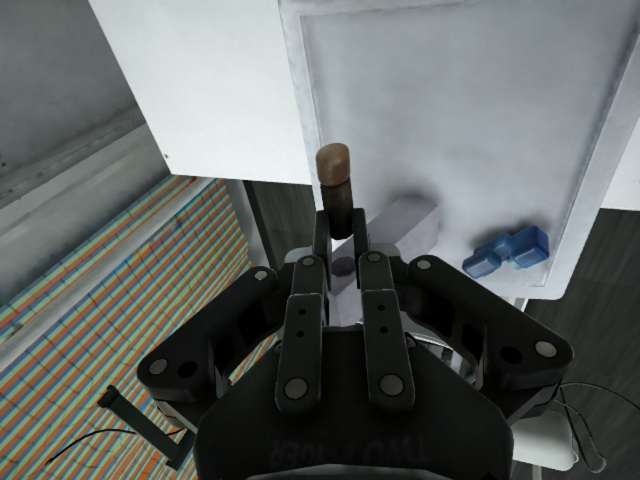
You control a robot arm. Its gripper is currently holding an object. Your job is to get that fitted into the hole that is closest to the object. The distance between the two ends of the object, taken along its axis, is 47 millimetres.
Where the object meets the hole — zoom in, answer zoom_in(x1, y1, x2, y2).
zoom_in(220, 140, 440, 360)
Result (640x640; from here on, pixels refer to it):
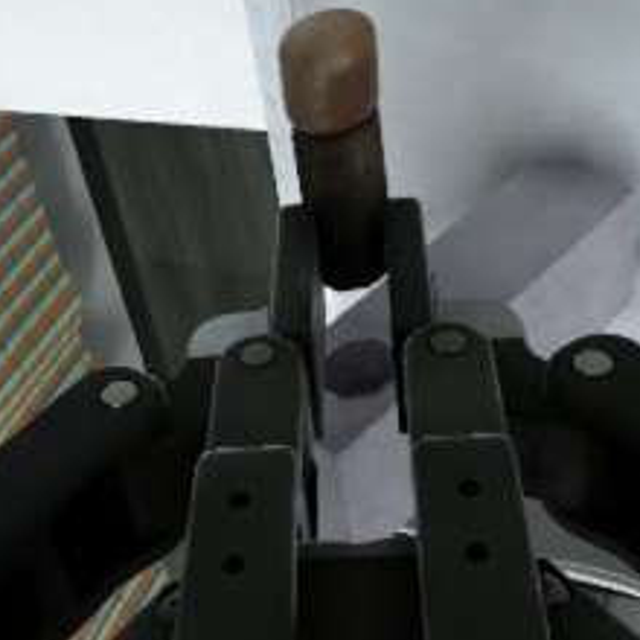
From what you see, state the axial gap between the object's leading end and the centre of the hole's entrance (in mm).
22
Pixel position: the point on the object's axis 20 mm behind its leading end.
(341, 177)
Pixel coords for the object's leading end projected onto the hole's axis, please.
(343, 278)
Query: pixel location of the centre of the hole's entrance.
(358, 367)
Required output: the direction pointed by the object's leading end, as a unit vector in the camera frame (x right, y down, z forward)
[0.15, 0.76, 0.63]
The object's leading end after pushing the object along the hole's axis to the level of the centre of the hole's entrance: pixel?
(369, 359)
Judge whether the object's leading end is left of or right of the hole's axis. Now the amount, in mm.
2 mm right
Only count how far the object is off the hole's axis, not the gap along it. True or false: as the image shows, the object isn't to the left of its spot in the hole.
True
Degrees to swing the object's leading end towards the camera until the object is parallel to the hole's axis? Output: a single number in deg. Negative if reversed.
0
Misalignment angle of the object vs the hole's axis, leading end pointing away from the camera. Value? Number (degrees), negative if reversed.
0
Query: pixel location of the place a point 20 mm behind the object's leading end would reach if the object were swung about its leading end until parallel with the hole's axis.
(339, 177)
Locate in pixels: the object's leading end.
(355, 270)
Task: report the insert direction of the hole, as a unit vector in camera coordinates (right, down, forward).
[0.16, 0.76, 0.63]
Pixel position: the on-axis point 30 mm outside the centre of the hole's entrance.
(337, 242)
